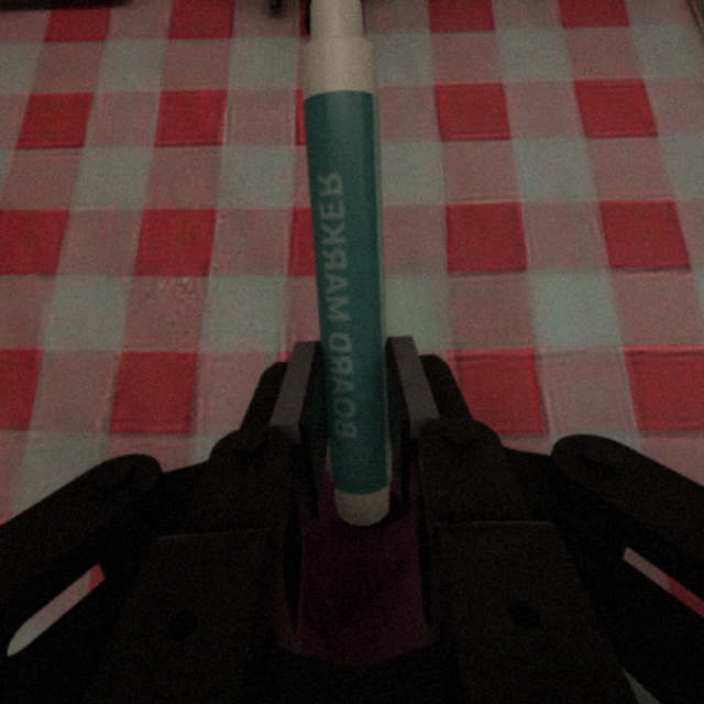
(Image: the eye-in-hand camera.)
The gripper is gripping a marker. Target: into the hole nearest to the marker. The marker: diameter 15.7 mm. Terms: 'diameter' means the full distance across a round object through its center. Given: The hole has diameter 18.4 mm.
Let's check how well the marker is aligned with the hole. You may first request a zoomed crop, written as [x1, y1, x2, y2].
[190, 300, 530, 640]
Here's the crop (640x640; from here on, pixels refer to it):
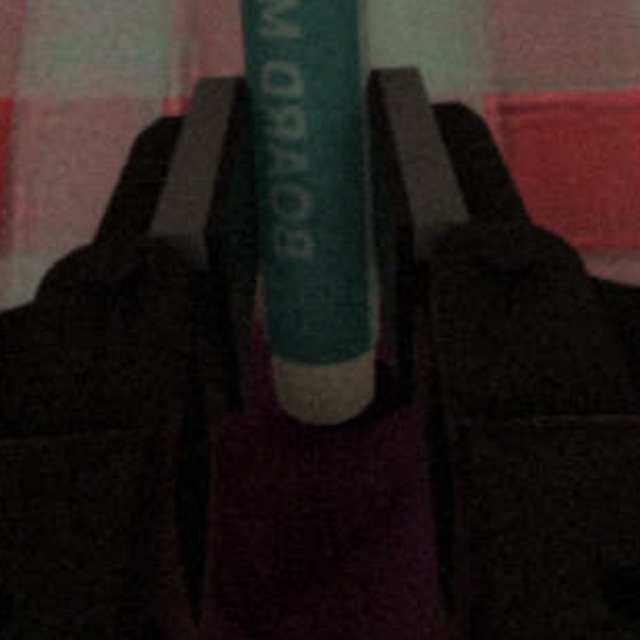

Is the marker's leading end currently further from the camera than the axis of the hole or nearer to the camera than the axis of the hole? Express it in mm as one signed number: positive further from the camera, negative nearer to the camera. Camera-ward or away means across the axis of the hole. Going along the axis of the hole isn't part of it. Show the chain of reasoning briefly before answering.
Leading end at [325, 396], hole at [344, 389]
Gap along the axis ≈ 2.0 mm
Pushed straight in, it lands at [325, 409]
Its miss has a component of 19.9 px nearer to the camera
Scale that way ≈ 4.11 px/mm
Offset = 19.9 / 4.11 = 4.8 mm
Answer: -4.8

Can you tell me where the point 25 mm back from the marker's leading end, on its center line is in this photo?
[316, 230]

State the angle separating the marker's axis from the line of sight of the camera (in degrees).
56

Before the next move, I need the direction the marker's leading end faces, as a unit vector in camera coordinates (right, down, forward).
[0.05, 0.97, 0.25]

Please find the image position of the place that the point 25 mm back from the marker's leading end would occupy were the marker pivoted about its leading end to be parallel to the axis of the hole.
[316, 229]
